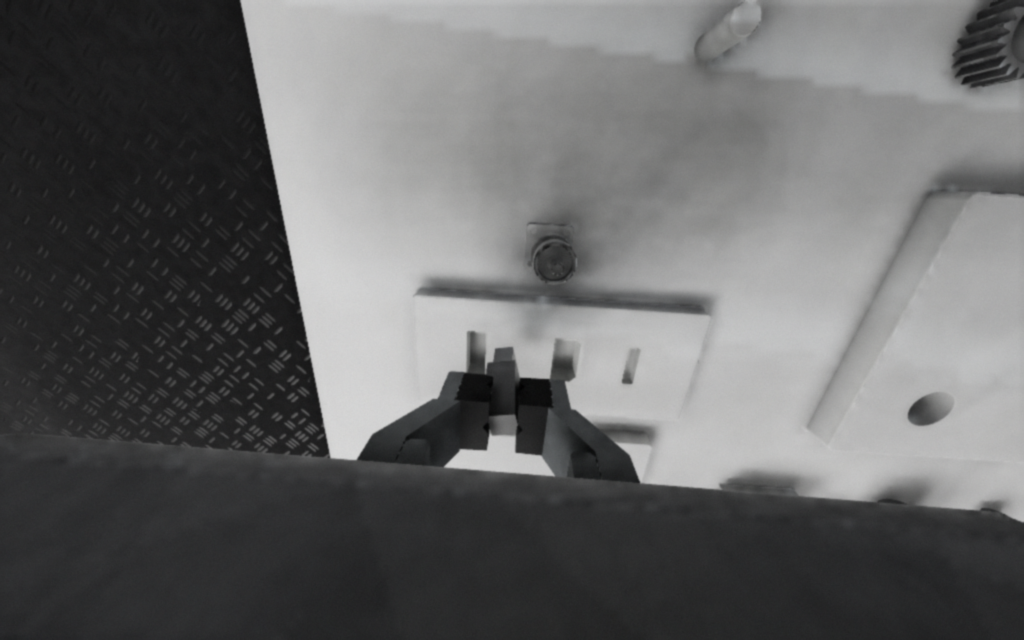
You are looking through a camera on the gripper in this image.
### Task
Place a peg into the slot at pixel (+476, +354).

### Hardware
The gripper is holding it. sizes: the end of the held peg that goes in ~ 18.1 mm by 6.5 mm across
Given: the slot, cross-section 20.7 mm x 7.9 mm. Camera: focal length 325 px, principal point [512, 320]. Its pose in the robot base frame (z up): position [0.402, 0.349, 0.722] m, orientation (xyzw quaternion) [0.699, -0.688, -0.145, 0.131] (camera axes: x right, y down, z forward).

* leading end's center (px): [508, 366]
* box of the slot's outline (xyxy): [466, 331, 486, 376]
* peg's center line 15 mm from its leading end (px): [505, 398]
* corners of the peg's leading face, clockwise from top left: [494, 348], [513, 346], [520, 382], [504, 383]
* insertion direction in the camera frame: [0.02, -0.38, 0.92]
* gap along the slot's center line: 15 mm
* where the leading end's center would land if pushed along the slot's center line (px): [509, 347]
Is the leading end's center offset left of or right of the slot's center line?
right
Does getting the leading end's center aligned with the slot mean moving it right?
no
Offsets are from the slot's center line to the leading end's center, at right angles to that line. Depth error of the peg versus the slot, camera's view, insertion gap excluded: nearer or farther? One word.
nearer
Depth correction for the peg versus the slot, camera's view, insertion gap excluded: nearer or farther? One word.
farther
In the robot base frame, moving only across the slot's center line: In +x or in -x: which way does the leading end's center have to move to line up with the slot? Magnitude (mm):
3 mm -x
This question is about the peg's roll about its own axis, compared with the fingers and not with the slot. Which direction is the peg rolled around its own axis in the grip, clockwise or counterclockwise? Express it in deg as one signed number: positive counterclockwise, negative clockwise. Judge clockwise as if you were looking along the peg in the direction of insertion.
12.8
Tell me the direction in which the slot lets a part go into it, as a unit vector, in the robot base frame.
[0.00, 0.00, -1.00]
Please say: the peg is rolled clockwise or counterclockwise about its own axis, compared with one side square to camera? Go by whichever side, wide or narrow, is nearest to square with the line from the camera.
counterclockwise
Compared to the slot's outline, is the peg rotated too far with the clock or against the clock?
against
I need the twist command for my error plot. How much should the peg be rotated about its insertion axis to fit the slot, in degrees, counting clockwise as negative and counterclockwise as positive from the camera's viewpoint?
-12.9°
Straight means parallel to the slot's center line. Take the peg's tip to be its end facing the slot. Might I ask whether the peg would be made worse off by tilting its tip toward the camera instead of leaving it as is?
Yes
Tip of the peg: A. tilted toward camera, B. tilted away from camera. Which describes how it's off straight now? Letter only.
A
